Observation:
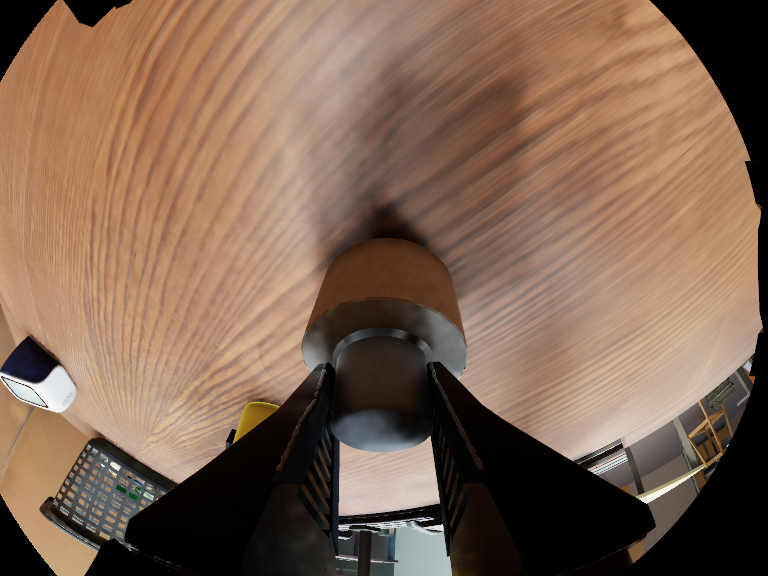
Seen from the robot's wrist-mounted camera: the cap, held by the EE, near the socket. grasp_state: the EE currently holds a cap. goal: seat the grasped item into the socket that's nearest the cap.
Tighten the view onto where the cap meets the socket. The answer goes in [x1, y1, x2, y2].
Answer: [260, 310, 430, 480]
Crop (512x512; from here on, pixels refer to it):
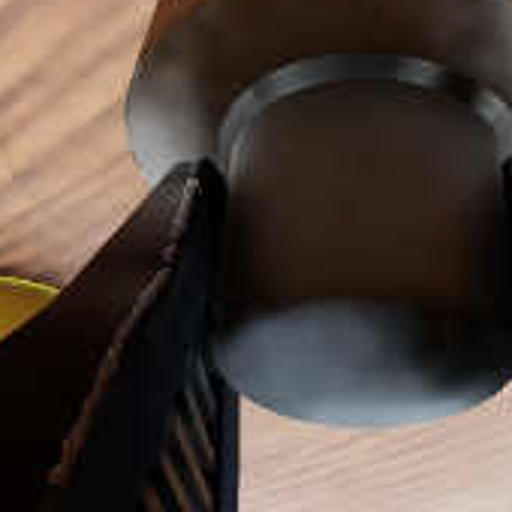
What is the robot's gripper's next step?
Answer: Tilt the cap's tail end 3 deg left, pivoting on its leading end. Then guide it straight in.
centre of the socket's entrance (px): [372, 163]
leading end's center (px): [368, 174]
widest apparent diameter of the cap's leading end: 274 px
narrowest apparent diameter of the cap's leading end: 172 px
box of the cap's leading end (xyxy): [231, 78, 505, 250]
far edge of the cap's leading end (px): [363, 251]
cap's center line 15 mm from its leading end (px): [368, 281]
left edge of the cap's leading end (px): [231, 168]
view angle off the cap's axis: 51 deg
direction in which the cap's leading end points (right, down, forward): [0.00, -0.58, 0.81]
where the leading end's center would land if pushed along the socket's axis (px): [369, 162]
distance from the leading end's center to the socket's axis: 0 mm
